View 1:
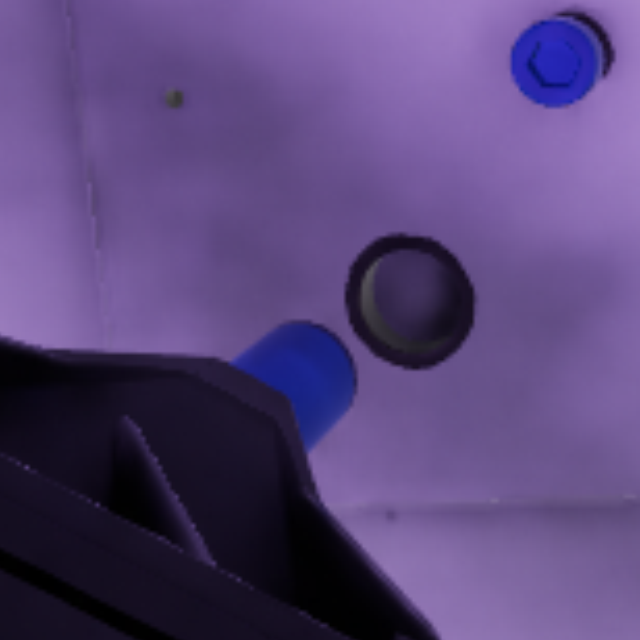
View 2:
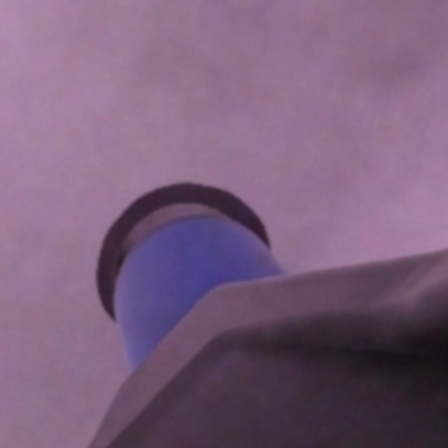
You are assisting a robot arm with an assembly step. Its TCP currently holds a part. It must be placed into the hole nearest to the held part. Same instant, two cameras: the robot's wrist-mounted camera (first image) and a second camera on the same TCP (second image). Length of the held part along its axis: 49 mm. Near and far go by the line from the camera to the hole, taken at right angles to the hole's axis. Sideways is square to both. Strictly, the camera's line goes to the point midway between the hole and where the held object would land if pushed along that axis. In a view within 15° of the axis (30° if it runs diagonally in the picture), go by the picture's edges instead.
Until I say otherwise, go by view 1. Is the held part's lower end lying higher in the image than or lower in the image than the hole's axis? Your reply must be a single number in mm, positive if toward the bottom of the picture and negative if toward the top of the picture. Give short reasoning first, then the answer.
Leading end at [305, 374], hole at [409, 301]
Gap along the axis ≈ 32.9 mm
Pushed straight in, it lands at [365, 319]
Its miss has a component of 21.3 px toward the bottom of the picture
Scale that way ≈ 6.07 px/mm
Offset = 21.3 / 6.07 = 3.5 mm
=> 3.5
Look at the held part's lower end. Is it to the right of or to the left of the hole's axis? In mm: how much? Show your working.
Leading end at [305, 374], hole at [409, 301]
Gap along the axis ≈ 32.9 mm
Pushed straight in, it lands at [365, 319]
Its miss has a component of 44.1 px to the left
Scale that way ≈ 5.9 px/mm
Offset = 44.1 / 5.9 = 7.5 mm
=> 7.5 mm left
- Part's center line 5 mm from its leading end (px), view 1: [293, 385]
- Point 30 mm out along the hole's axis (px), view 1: [359, 349]
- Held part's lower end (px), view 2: [198, 296]
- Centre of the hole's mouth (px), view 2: [184, 270]
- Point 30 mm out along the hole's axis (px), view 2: [229, 358]
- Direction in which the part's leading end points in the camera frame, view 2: [-0.12, -0.12, 0.99]
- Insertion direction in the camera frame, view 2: [-0.13, -0.14, 0.98]
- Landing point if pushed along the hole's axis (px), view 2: [155, 213]
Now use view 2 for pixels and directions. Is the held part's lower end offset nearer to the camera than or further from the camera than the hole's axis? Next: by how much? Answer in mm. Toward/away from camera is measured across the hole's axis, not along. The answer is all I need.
8.3 mm nearer
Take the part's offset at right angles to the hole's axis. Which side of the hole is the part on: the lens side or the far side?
the lens side
